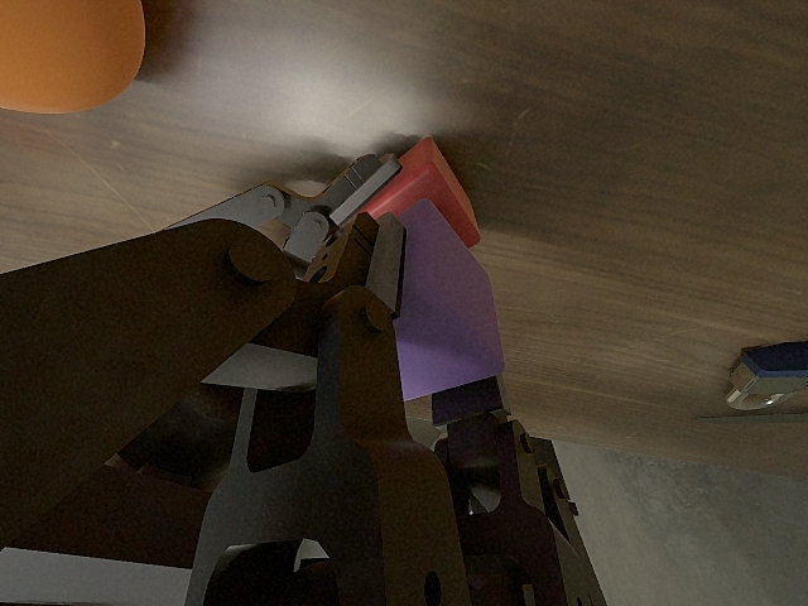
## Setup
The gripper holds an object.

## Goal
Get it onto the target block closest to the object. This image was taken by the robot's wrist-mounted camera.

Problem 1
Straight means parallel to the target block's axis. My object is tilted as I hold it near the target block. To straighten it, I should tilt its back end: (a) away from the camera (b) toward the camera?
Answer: b
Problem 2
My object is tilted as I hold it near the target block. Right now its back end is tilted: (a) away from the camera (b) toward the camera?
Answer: a
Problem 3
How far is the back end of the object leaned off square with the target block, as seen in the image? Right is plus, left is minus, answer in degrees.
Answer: -3°
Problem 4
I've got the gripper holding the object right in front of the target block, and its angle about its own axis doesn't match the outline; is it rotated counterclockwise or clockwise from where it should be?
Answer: It's rotated 2° counterclockwise from where it should be.
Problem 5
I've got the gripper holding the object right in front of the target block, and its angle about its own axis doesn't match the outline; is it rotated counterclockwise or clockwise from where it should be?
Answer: It's rotated 2° counterclockwise from where it should be.
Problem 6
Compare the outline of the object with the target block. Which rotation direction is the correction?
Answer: Clockwise
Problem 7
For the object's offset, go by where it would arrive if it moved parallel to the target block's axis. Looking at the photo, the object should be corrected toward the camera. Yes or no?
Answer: Yes
